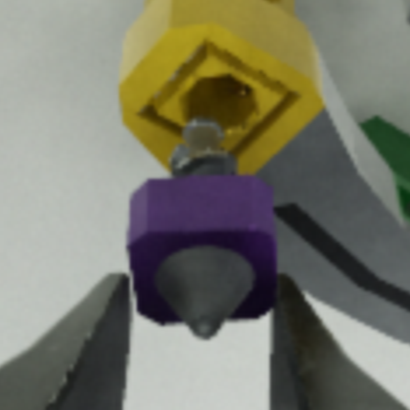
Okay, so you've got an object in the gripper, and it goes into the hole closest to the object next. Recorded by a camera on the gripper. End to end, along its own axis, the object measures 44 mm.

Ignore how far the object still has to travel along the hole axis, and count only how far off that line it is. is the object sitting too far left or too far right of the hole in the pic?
too far left
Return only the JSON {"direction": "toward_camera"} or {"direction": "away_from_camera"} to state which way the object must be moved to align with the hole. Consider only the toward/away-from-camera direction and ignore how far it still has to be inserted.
{"direction": "toward_camera"}
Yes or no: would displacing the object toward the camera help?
Yes
